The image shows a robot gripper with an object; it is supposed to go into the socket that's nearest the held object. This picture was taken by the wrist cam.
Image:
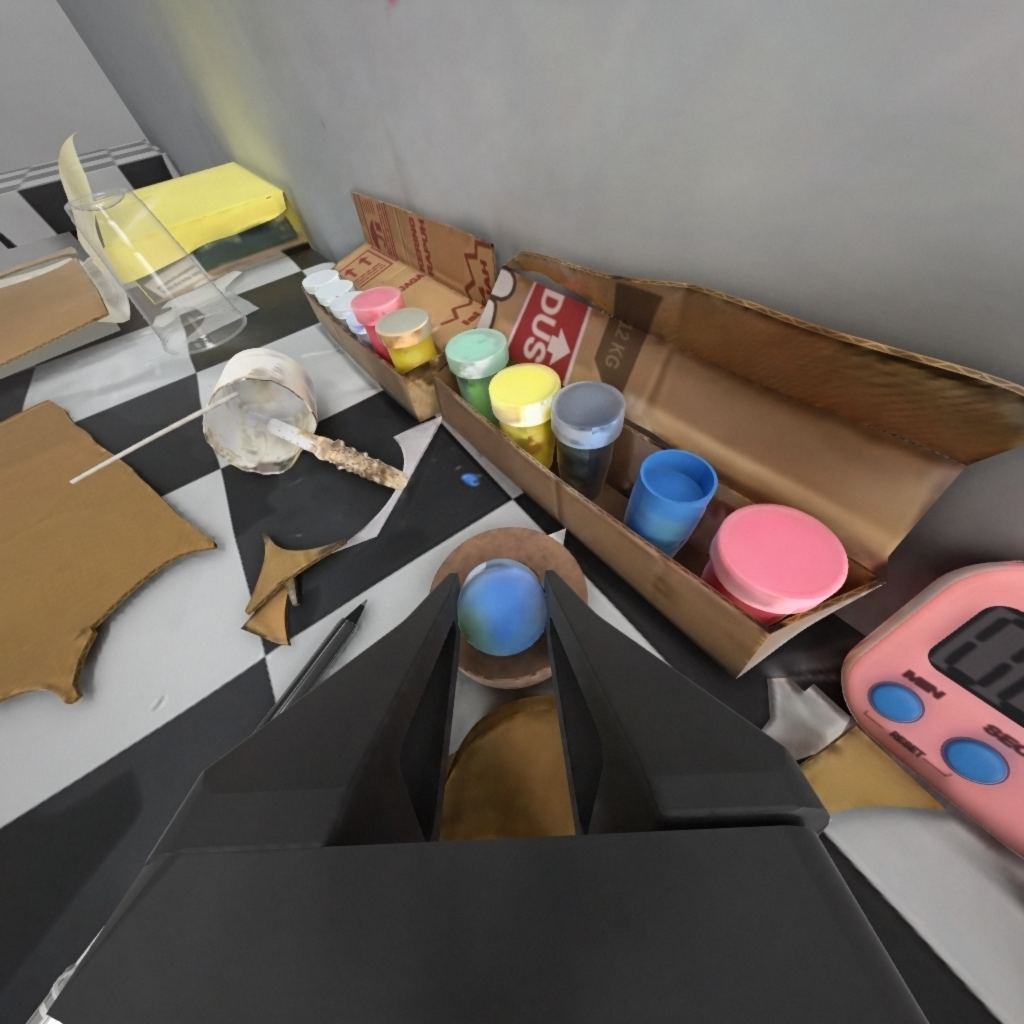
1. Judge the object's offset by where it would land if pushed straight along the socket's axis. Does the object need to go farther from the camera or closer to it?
Farther from the camera, by 8 mm.
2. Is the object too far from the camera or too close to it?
Too close to the camera, by 8 mm.
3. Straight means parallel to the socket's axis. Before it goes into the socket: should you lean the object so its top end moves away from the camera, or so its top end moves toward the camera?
away
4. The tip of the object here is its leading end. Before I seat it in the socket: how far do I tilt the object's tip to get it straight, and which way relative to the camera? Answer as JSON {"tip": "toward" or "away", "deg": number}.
{"tip": "toward", "deg": 40}
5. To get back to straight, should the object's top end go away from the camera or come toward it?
Away
